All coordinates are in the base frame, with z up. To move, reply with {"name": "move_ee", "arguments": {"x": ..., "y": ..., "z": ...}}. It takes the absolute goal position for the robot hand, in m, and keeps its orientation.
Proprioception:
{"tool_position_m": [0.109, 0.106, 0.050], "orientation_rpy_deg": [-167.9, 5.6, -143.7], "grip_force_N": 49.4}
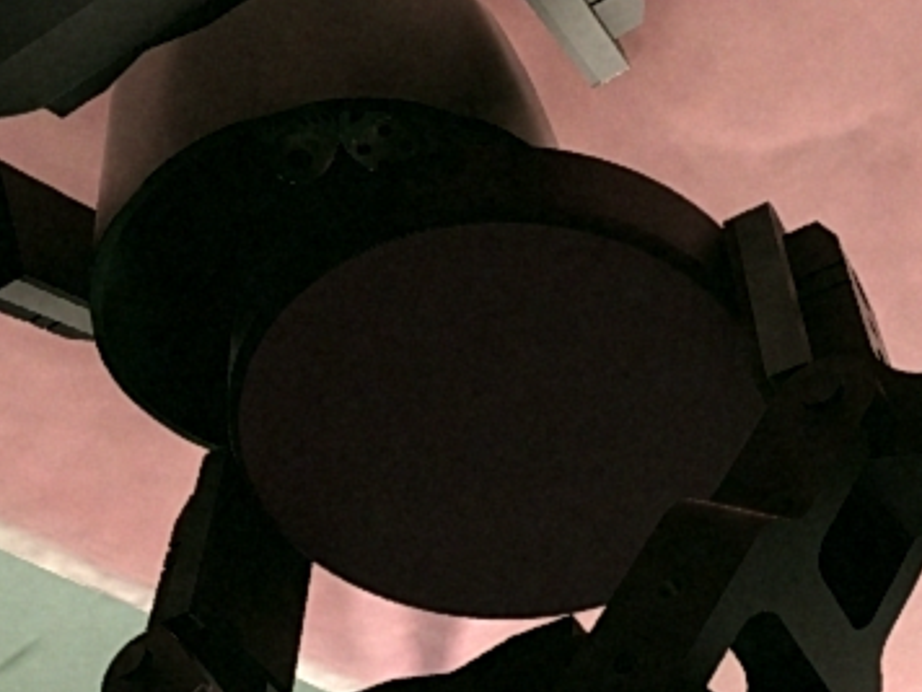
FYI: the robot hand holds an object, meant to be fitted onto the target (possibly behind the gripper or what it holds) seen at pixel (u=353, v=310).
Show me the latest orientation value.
[-167.9, 5.6, -143.7]

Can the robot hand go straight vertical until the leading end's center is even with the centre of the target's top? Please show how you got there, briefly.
Now at [0.109, 0.106, 0.050]
Move by [0.000, 0.000, -0.011]
x: 0.109 + 0.000 = 0.109
y: 0.106 + 0.000 = 0.106
z: 0.050 - 0.011 = 0.039
So: {"name": "move_ee", "arguments": {"x": 0.109, "y": 0.106, "z": 0.039}}
